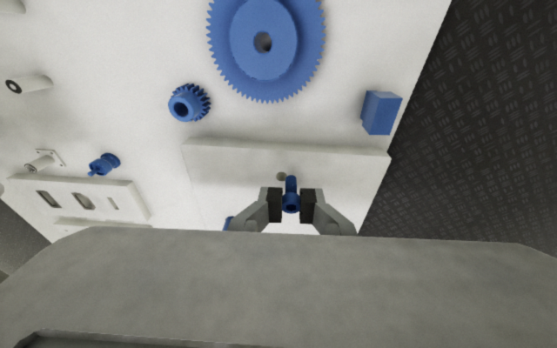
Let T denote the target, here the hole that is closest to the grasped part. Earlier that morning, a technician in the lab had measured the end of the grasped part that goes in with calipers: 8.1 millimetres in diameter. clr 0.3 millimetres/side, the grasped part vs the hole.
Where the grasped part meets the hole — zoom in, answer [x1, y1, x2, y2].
[240, 140, 340, 240]
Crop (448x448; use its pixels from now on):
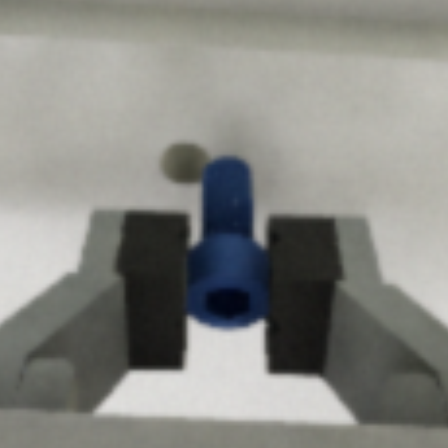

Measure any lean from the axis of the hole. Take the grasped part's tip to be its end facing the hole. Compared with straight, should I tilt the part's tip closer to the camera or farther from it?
Farther from the camera.

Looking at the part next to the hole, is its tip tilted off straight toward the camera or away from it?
Its tip is tilted off toward the camera.

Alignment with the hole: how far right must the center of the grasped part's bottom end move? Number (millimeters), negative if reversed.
-7

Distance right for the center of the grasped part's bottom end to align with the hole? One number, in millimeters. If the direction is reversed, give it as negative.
-7

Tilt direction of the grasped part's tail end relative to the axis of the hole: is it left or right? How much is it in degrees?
1° right

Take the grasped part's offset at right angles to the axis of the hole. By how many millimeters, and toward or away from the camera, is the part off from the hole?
2 mm toward the camera.

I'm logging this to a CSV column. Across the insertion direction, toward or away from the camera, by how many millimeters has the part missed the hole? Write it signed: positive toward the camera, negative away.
2
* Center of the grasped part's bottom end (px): (227, 172)
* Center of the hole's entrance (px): (185, 164)
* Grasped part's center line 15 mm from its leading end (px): (227, 238)
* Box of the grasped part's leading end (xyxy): [202, 153, 251, 190]
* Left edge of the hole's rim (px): (159, 163)
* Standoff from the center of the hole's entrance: 5 mm
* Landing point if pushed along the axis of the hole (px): (227, 155)
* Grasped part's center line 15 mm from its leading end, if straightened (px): (226, 232)
